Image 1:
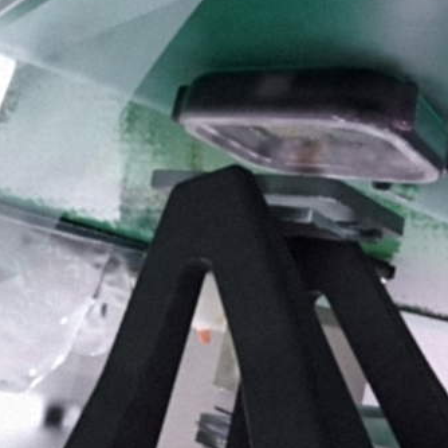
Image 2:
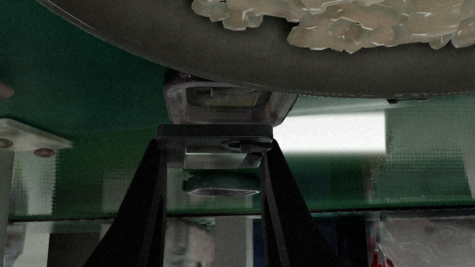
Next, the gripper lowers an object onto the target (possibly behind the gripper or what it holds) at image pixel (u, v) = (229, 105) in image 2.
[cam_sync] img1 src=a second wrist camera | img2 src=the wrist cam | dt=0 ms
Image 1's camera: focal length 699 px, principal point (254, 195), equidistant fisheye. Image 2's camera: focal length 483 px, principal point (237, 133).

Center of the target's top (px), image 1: (312, 145)
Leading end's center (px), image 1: (279, 195)
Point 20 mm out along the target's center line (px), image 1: (289, 253)
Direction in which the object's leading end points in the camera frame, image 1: [0.19, -0.97, 0.18]
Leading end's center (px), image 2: (213, 143)
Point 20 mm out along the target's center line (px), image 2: (229, 175)
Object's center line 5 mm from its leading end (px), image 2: (213, 160)
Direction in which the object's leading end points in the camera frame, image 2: [-0.02, -0.96, 0.27]
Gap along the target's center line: 11 mm
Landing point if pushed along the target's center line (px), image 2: (213, 107)
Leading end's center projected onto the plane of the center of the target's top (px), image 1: (291, 137)

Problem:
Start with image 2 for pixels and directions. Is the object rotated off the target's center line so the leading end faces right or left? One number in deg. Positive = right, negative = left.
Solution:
-0.6

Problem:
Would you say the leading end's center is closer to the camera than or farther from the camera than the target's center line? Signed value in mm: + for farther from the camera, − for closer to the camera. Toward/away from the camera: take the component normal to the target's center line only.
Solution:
2

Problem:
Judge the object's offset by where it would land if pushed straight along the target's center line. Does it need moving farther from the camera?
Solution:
No.

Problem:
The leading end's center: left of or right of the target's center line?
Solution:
Left

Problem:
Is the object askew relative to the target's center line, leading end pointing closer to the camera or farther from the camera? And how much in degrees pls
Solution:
Farther, 1.2 deg

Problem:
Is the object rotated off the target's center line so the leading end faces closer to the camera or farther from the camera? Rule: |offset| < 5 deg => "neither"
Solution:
neither

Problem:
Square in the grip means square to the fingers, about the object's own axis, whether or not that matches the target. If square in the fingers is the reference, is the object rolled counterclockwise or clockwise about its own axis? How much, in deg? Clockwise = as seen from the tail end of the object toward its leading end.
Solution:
Clockwise, 1.4 deg

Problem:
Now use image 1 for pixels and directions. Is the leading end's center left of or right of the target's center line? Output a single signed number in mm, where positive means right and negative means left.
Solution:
-4

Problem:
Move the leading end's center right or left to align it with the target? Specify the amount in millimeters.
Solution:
Right, 4 mm
